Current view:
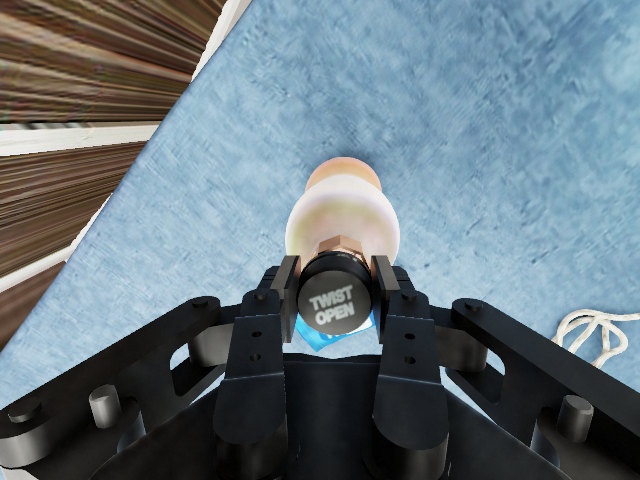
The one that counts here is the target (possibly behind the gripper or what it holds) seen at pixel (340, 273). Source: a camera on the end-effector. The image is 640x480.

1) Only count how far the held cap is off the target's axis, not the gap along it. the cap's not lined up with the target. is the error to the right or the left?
to the left

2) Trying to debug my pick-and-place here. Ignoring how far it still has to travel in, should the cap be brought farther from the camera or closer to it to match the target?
Closer
